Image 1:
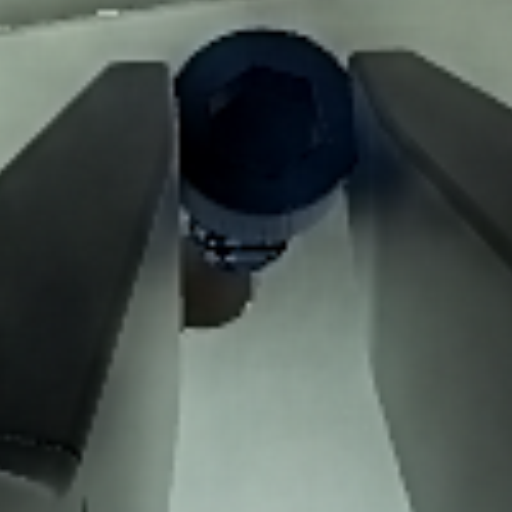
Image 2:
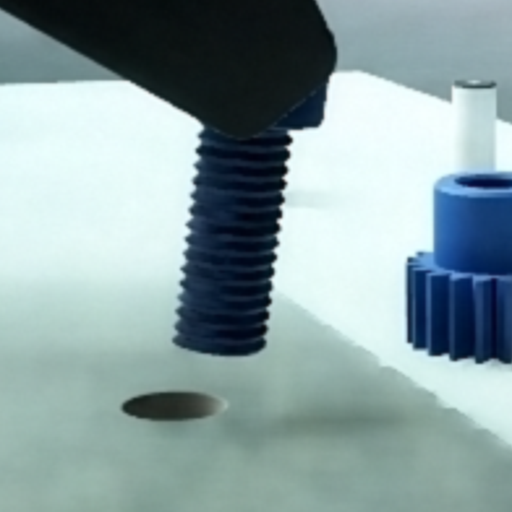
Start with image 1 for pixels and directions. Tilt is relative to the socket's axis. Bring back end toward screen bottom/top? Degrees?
Toward screen bottom, 8°
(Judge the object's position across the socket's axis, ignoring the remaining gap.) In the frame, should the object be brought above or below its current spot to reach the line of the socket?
Below
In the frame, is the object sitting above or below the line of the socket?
Above
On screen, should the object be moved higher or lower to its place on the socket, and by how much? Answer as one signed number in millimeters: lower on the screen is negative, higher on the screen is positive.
-4 mm
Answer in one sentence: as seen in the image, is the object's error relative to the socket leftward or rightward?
Its error is rightward.
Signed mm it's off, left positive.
-3 mm
